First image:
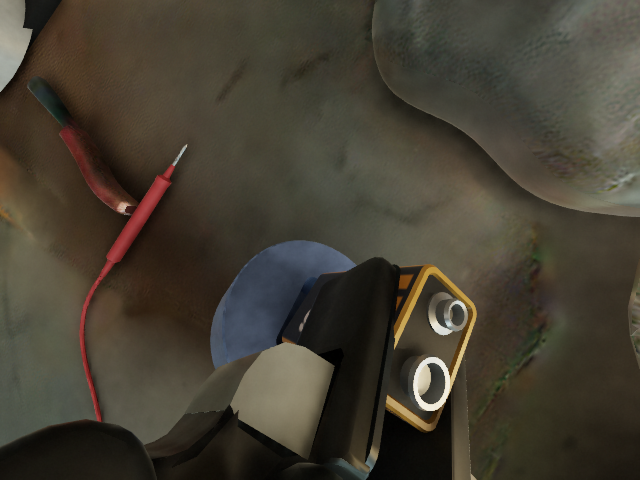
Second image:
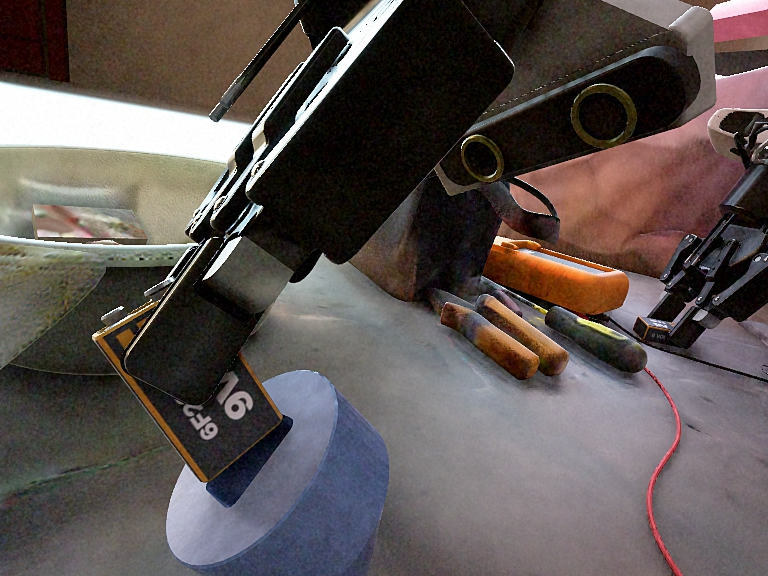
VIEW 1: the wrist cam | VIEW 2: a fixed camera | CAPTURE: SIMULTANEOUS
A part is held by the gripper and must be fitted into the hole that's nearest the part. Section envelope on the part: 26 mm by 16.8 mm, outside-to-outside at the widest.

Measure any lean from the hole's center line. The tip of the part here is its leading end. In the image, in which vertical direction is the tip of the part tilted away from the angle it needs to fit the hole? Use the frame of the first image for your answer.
Up
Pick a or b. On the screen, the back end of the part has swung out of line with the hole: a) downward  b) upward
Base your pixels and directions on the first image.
a
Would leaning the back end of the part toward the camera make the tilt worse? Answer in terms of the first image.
Yes
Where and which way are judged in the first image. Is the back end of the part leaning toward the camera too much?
Yes
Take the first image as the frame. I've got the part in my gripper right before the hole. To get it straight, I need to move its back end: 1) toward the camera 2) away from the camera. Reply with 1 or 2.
2
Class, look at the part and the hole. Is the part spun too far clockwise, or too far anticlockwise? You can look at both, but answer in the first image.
clockwise
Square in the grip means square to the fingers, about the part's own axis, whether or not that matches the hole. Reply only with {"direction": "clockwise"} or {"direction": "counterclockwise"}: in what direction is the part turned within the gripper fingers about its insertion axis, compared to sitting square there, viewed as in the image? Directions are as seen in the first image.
{"direction": "counterclockwise"}
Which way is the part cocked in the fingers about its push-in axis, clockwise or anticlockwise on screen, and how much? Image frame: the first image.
anticlockwise, 2°
